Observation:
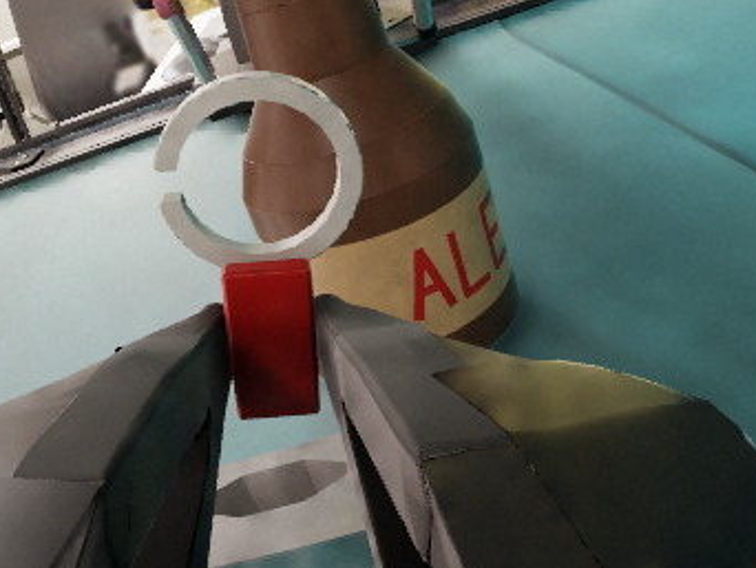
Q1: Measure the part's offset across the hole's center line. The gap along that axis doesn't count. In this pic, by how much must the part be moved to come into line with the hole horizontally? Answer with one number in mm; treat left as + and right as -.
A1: +7.6 mm

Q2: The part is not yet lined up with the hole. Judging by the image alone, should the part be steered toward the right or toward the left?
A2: Toward the left

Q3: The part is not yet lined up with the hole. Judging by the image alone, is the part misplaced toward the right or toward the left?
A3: Toward the right

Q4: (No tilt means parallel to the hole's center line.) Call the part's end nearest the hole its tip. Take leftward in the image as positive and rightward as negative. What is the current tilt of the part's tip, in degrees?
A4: 14°

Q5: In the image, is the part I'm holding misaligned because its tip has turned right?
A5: No

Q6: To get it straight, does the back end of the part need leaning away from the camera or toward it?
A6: Away from the camera

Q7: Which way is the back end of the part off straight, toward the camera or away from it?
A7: Toward the camera, by 6°.

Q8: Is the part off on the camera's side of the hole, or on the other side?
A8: the camera's side

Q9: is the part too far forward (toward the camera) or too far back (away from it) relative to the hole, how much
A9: too far forward, 2.2 mm
